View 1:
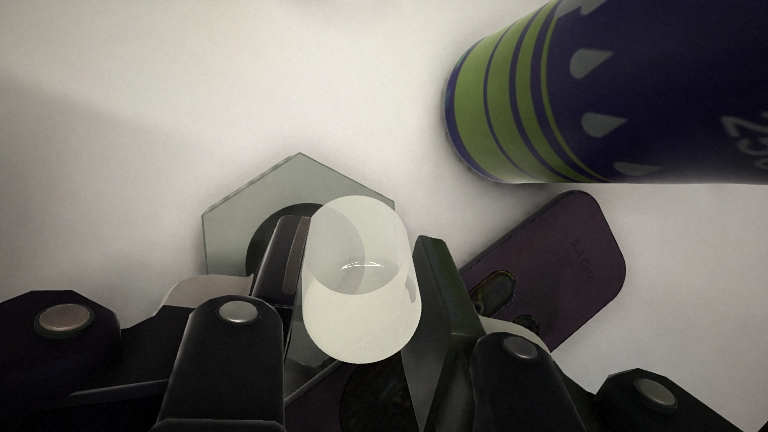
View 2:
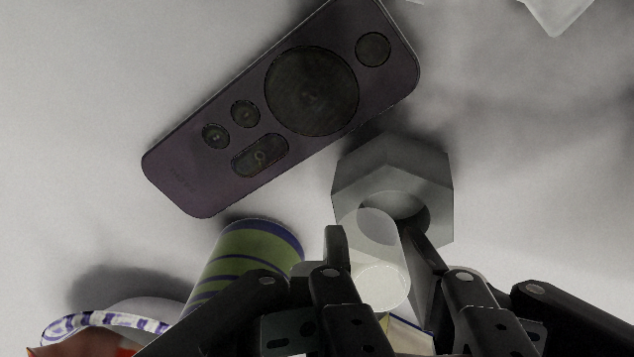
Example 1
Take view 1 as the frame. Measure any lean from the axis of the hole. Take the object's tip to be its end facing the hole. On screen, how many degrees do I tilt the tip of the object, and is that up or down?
12.4°, down
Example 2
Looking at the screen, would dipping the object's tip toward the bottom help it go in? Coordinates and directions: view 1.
Yes
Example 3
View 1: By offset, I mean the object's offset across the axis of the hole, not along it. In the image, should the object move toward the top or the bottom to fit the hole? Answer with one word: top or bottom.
bottom
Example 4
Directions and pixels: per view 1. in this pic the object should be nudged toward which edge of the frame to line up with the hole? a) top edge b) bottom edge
b
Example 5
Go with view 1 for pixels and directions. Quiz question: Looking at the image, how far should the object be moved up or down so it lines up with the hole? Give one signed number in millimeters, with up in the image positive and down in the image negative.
-4.5 mm
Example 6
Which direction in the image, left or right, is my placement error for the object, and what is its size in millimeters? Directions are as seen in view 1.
Right, 11.1 mm
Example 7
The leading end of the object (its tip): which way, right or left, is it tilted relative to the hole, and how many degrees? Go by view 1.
Right, 12.0°
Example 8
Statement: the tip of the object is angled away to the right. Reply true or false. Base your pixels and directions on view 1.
true
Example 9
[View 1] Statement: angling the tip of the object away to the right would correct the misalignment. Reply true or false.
false
